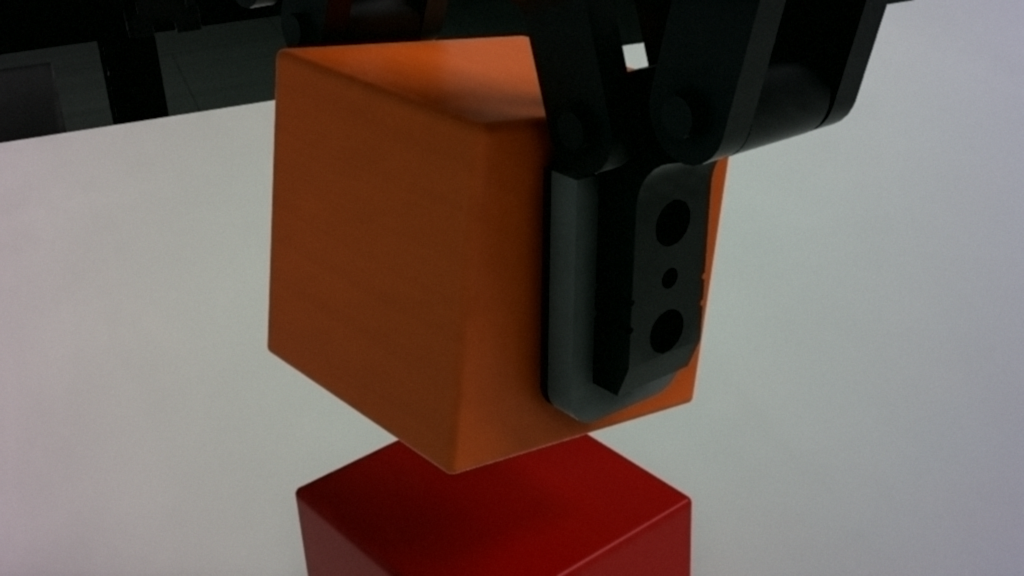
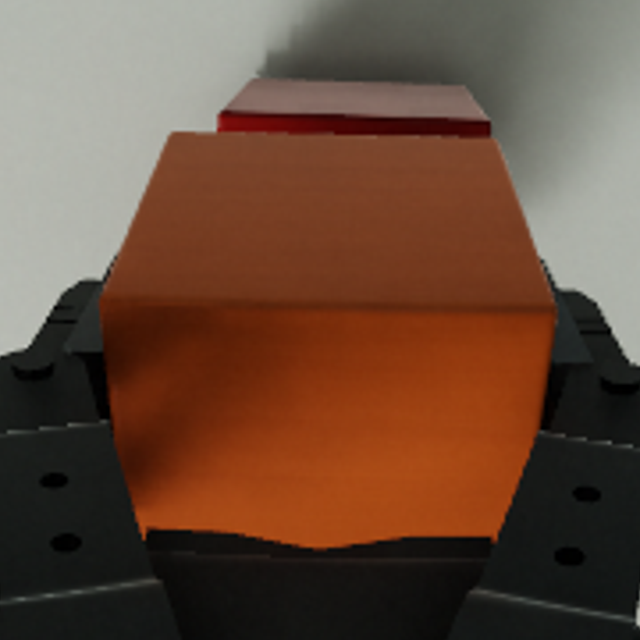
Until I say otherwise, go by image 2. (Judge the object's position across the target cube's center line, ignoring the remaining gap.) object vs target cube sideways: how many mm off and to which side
3 mm, left
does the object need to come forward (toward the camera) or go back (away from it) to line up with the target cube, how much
back, 3 mm
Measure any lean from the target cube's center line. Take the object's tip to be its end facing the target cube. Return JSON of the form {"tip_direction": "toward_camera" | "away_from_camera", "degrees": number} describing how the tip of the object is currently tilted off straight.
{"tip_direction": "toward_camera", "degrees": 11}
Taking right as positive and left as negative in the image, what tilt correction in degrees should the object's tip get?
2°
